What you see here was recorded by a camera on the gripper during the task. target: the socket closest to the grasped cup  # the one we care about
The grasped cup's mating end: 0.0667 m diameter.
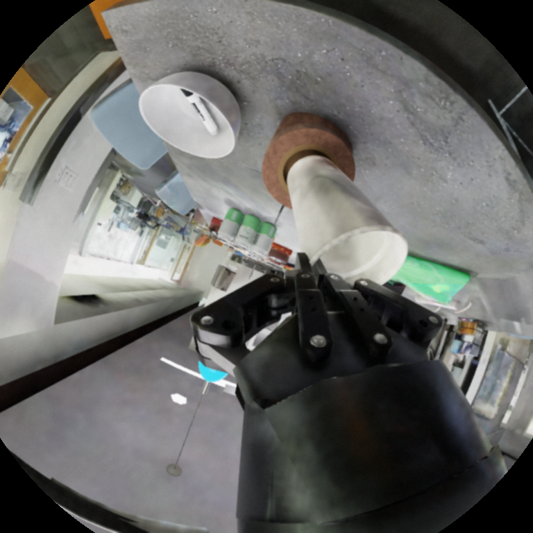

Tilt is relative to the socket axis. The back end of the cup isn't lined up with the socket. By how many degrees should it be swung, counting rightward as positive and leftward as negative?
-9°
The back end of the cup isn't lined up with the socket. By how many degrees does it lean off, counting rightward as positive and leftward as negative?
+9°
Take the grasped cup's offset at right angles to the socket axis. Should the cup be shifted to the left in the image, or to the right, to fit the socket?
It should be shifted to the left.
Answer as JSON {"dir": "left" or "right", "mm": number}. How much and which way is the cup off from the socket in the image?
{"dir": "right", "mm": 2.5}
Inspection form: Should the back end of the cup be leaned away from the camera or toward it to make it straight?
The back end should be leaned 5° toward the camera.
